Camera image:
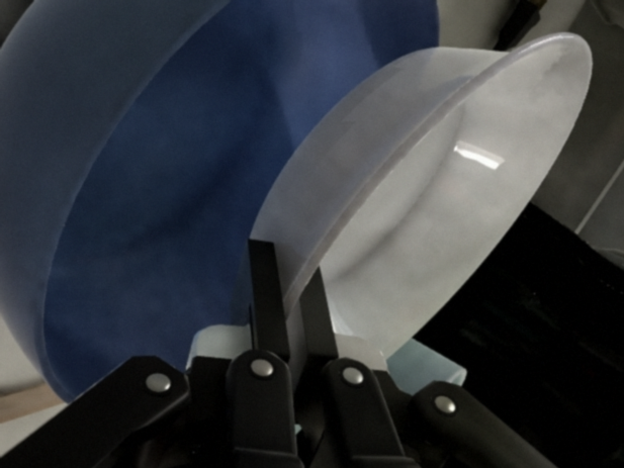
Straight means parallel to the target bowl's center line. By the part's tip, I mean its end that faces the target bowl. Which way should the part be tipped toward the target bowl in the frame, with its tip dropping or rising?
dropping
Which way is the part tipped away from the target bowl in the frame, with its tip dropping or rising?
rising
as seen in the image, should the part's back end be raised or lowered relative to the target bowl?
it should be raised.
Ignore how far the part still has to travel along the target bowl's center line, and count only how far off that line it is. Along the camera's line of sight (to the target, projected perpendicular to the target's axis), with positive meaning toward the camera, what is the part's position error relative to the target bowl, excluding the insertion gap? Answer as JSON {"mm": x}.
{"mm": -3}
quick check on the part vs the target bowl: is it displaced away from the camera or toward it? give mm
away from the camera, 3 mm
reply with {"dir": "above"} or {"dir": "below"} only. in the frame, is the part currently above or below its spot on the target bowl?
{"dir": "above"}
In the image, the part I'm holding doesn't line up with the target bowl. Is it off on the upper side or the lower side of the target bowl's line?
upper
